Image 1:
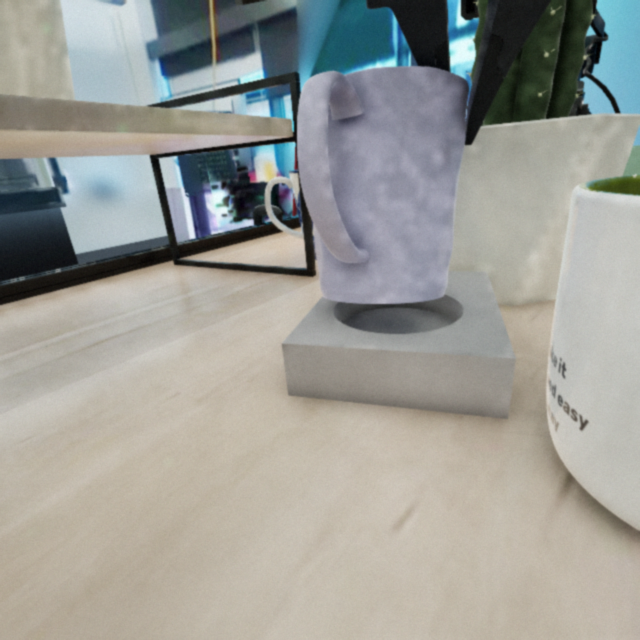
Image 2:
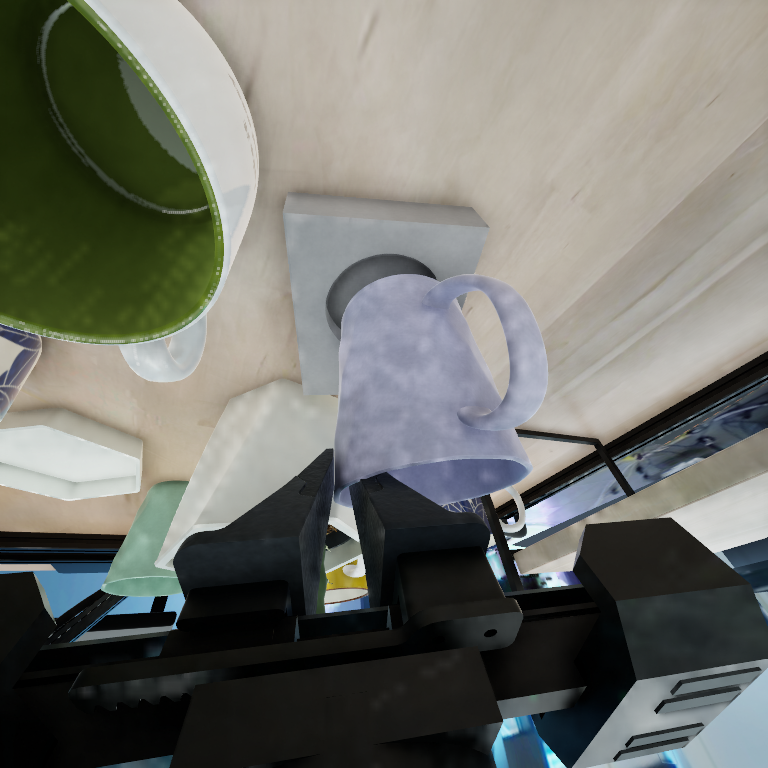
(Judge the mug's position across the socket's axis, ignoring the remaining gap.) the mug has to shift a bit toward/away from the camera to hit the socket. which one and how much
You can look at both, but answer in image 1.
toward, 1.8 mm

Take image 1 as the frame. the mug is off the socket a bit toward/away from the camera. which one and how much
away, 1.8 mm

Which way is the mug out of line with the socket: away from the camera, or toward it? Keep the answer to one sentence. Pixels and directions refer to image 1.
It is out of line away from the camera.

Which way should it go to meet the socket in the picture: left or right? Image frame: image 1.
Right

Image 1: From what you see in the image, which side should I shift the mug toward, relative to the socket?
The right

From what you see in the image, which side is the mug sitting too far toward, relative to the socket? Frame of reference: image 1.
The left

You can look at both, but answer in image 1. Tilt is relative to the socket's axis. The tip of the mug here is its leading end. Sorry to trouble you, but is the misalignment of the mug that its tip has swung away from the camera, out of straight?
No
